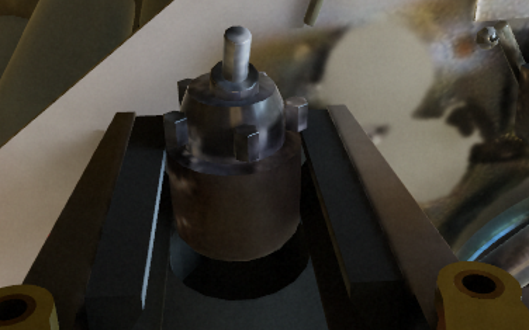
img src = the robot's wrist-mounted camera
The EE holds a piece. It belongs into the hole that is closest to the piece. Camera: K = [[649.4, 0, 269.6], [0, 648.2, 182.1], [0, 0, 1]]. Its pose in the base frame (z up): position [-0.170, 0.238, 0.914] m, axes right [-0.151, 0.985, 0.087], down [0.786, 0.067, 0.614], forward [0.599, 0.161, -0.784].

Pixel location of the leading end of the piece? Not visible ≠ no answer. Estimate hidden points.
(237,225)
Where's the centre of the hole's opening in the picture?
(239,246)
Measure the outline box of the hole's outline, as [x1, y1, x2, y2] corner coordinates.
[167, 200, 311, 300]
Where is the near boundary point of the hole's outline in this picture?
(242,300)
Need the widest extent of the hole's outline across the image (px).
144
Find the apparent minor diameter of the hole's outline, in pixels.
99
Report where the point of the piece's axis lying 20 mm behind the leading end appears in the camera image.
(234,151)
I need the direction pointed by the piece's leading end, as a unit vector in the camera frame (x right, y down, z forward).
[0.01, 0.83, 0.55]
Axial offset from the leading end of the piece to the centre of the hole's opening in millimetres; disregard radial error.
6.8 mm
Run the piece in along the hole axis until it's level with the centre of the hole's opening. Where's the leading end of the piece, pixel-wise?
(238,246)
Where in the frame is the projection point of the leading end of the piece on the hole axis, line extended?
(238,225)
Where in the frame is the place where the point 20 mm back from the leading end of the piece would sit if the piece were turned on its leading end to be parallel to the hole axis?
(233,155)
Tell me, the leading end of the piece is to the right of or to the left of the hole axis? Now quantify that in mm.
0.3 mm left
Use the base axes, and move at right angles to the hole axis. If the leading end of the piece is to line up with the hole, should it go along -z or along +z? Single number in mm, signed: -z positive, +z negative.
-0.1
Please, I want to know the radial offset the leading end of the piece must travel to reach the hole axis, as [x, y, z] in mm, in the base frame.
[0.0, 0.3, 0.1]
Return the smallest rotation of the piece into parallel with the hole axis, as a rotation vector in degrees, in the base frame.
[-1, 4, 0]
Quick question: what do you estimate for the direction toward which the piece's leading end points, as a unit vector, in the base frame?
[0.99, 0.15, 0.08]
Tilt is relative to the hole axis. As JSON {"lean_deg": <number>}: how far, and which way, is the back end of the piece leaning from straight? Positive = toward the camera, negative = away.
{"lean_deg": -4}
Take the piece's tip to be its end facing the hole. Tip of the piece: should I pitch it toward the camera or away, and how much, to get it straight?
Away, 4°
